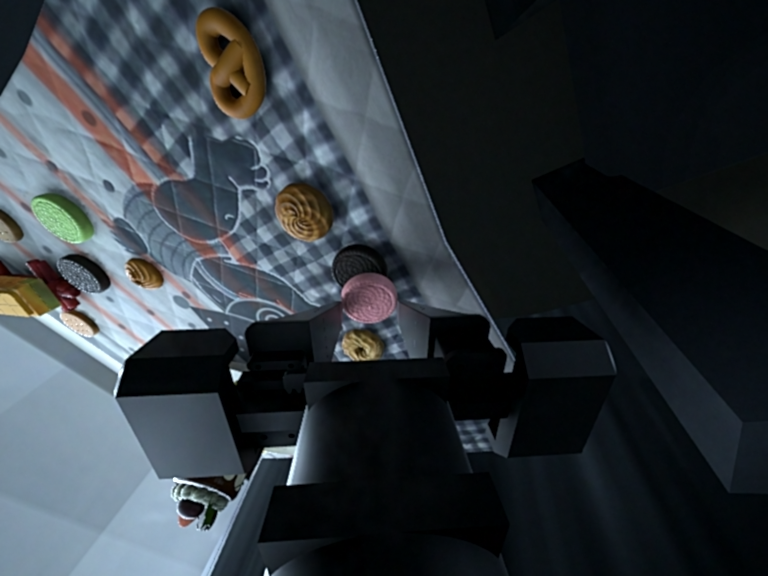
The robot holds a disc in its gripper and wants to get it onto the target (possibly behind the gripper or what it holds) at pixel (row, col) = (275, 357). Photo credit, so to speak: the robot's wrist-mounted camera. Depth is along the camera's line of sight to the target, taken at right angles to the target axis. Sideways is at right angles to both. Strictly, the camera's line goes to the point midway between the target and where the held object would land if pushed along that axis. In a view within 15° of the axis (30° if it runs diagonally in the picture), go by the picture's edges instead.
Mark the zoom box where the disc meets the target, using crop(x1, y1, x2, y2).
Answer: crop(310, 200, 470, 360)
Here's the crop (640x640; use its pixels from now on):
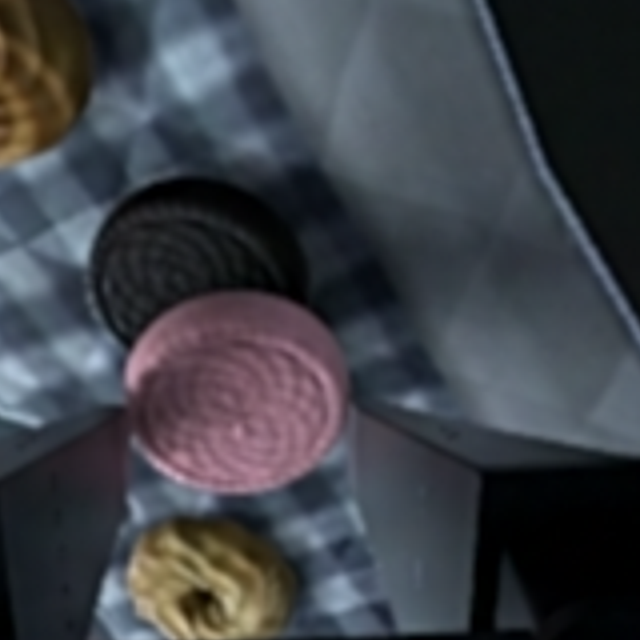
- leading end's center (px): [237, 379]
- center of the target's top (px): [190, 301]
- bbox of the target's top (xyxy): [84, 201, 300, 388]
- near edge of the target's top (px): [226, 212]
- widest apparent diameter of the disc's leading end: 217 px
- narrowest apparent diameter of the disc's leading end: 169 px
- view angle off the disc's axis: 39°
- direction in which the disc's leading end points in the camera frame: [-0.06, -0.60, 0.80]
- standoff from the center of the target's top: 7.7 mm
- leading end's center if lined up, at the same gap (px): [179, 324]
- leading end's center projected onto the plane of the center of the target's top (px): [247, 354]

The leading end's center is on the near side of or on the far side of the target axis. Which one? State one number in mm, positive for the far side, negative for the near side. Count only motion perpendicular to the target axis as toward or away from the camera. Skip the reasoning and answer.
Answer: 6.3

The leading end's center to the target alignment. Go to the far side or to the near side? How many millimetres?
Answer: 6.3 mm to the near side

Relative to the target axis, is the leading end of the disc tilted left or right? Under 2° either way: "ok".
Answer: left

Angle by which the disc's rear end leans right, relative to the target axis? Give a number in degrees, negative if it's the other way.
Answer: 14
